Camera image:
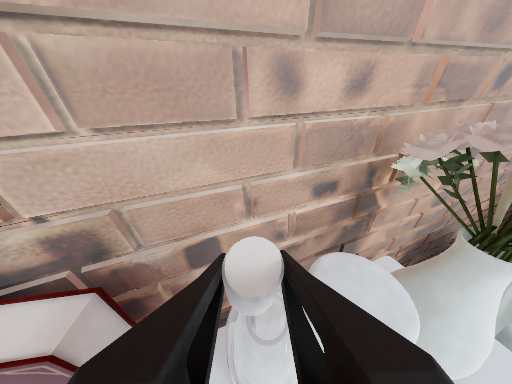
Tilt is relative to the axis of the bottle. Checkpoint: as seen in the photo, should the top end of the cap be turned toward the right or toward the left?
left
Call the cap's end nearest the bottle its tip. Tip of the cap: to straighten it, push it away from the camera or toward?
Toward
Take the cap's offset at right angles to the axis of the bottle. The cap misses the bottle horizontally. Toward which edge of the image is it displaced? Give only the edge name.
left
